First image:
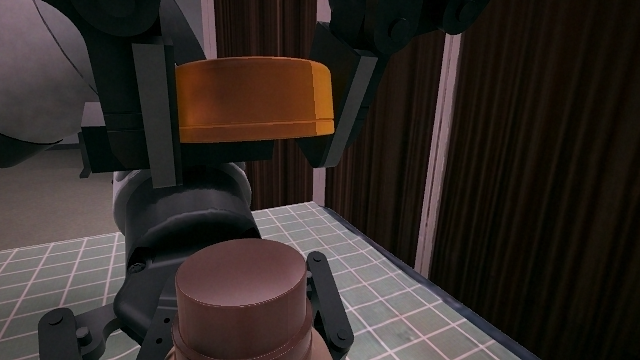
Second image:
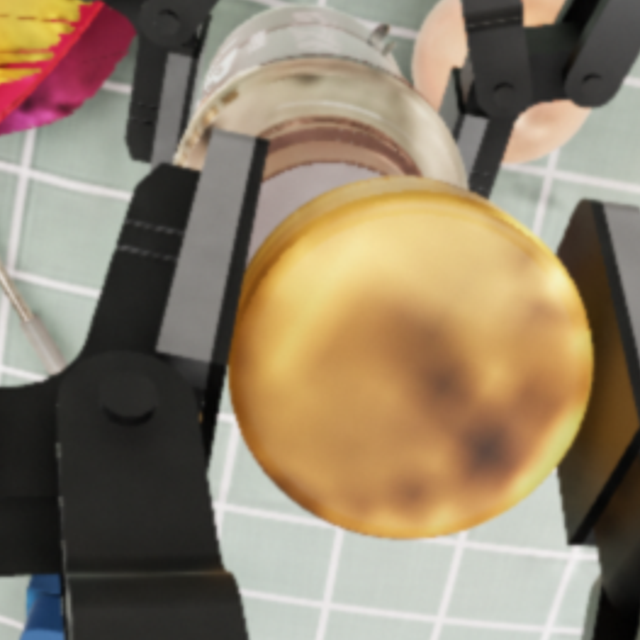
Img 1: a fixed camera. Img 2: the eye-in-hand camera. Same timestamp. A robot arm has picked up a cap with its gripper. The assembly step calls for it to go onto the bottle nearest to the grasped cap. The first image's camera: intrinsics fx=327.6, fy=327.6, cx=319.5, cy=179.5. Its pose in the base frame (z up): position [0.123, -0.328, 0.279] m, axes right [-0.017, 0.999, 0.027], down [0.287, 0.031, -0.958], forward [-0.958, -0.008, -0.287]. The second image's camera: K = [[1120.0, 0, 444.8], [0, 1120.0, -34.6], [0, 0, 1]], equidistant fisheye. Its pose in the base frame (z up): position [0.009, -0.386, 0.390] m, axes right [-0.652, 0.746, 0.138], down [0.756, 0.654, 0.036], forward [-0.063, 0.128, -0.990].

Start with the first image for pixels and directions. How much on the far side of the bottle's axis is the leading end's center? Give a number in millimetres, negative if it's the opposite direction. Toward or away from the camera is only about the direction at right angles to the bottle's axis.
5.3
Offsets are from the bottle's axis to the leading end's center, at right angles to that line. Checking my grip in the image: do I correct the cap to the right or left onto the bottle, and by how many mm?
Left, 5.0 mm
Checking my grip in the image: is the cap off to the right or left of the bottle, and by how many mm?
Right, 5.0 mm
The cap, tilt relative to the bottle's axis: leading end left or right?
right
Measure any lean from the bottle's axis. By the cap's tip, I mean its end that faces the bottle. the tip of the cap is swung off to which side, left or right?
right
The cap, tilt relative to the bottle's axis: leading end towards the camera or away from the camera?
towards
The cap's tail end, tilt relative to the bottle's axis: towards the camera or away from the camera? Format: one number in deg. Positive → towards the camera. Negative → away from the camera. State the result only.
-7
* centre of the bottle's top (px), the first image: (243, 265)
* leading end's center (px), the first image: (258, 136)
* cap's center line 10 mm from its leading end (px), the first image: (255, 97)
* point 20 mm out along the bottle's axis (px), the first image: (240, 196)
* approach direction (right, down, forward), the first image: [-0.03, 0.96, 0.29]
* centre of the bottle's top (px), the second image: (329, 273)
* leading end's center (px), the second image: (398, 340)
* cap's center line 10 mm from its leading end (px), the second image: (408, 361)
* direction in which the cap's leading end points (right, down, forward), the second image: [-0.15, 0.10, 0.98]
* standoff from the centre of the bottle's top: 34.4 mm
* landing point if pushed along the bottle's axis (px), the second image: (375, 257)
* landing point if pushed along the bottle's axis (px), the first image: (261, 254)
